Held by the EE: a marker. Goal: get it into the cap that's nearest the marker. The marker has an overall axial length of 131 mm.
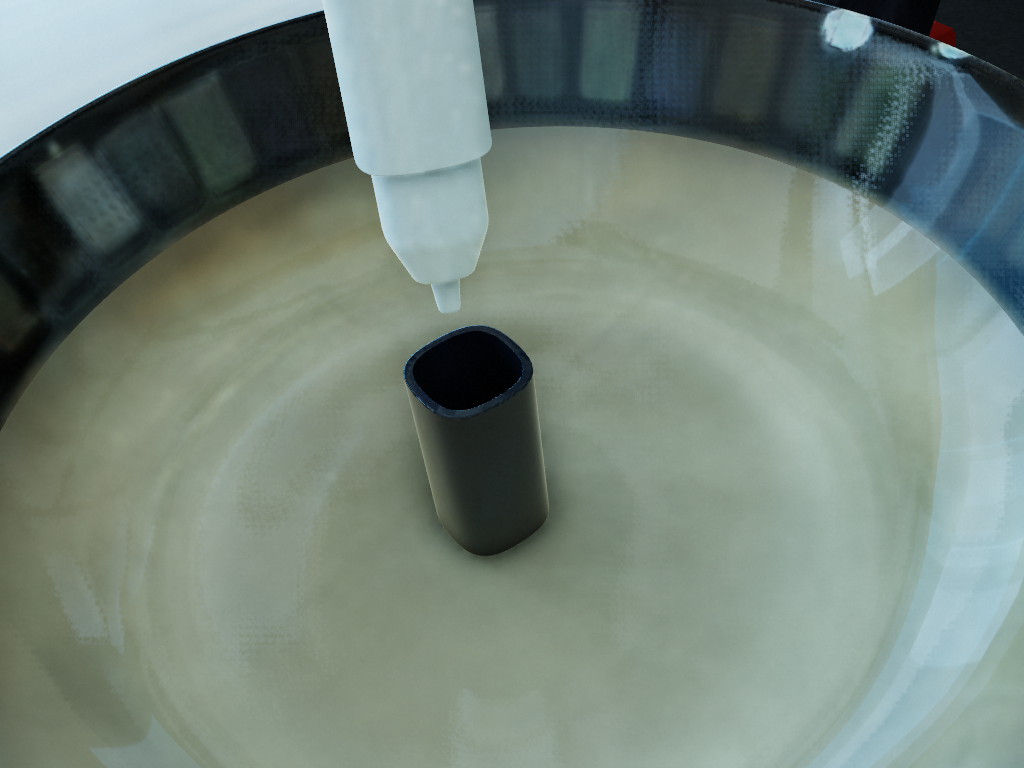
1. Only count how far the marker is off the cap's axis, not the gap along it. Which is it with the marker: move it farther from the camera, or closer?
Move it closer to the camera, 4 mm.
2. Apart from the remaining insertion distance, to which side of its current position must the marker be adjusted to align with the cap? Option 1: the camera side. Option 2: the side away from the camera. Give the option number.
1
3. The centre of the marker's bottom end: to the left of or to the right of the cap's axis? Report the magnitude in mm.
1 mm left
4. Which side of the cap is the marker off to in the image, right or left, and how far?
Left, 1 mm
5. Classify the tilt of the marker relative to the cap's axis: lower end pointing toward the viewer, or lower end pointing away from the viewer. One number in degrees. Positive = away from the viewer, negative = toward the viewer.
-12
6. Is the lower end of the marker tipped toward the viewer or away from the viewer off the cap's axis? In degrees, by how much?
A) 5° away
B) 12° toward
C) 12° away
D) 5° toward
B
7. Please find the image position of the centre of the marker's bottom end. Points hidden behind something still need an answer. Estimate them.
(450, 311)
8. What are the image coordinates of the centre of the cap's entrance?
(467, 369)
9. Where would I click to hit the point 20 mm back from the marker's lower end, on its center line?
(428, 183)
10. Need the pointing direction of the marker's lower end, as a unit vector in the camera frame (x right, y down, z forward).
[0.11, 0.83, 0.55]
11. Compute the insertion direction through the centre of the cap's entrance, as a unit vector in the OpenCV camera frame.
[0.09, 0.69, 0.72]
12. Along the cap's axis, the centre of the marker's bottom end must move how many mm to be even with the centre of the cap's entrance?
8 mm
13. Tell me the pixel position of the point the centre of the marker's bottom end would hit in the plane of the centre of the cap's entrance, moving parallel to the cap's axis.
(457, 352)
